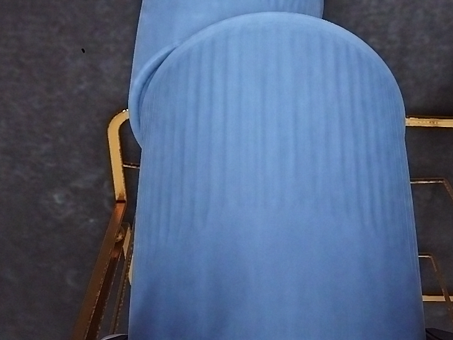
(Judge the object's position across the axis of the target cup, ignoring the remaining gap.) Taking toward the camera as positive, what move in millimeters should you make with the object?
0.9 mm
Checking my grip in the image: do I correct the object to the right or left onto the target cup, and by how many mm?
Left, 19.4 mm
